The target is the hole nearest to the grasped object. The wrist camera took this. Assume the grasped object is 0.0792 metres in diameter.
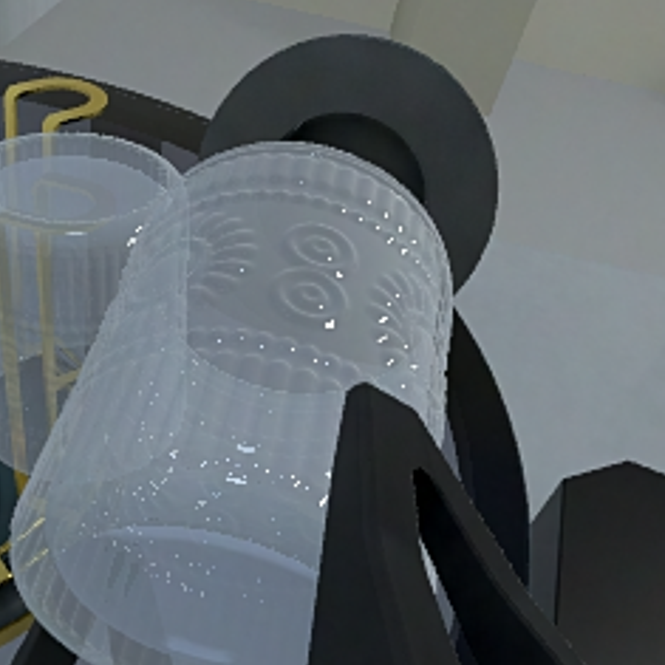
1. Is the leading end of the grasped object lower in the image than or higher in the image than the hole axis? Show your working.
Leading end at (290, 286), hole at (338, 201)
Gap along the axis ≈ 190.6 mm
Pushed straight in, it lands at (362, 177)
Its miss has a component of 24.5 px up in the image
Scale that way ≈ 2.1 px/mm
Offset = 24.5 / 2.1 = 11.7 mm
Answer: Higher

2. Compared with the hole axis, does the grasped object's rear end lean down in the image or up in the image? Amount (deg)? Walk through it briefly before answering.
Leading end at (290, 286)
50 mm back along its center line: (256, 427)
If it were straight, that would be at (243, 357)
The difference has a component of 74.6 px down in the image
At about 4.54 px/mm, that's 74.6 / 4.54 = 16.4 mm
Its rear end leans asin(16.4 / 50) = 19° that way, so its leading end points up in the image
Answer: Down, 19 degrees

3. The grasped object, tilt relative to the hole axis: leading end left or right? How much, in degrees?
Left, 2 degrees

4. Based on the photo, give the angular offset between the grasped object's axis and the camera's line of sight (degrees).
36 degrees

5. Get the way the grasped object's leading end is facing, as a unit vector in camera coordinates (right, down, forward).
[0.19, -0.68, 0.71]

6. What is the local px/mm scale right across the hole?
2.0
